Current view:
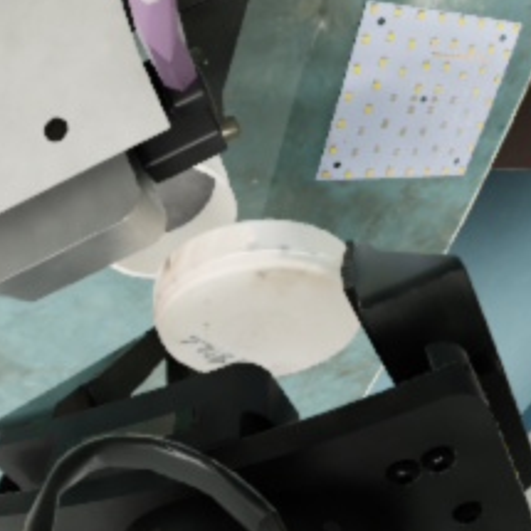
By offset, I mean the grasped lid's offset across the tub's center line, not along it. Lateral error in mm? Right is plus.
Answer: 21.5 mm
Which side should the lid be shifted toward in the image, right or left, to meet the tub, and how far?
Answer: Left, 21.5 mm
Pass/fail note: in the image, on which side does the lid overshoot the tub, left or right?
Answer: Right
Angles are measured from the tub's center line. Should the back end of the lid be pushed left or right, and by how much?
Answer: Right, 13°
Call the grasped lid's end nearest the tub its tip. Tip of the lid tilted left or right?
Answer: Right
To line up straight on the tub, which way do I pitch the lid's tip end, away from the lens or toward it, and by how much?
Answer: Away from the lens, 3°
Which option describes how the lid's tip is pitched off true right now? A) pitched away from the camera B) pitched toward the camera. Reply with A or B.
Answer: B
